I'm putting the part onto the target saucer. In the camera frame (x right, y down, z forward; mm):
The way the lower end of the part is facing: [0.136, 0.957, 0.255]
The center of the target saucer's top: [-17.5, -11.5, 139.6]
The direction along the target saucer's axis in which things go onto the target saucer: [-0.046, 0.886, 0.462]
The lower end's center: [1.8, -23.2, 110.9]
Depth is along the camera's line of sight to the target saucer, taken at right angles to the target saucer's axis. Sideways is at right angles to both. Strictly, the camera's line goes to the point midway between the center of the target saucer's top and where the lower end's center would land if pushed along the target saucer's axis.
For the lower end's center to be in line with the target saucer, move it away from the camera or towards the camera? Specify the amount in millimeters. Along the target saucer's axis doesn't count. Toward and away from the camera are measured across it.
21 mm away
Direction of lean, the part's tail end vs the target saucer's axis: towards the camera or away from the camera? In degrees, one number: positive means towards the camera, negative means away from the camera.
-13
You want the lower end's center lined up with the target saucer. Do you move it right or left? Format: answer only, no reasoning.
Left
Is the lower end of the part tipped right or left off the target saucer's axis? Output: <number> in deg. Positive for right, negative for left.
+10
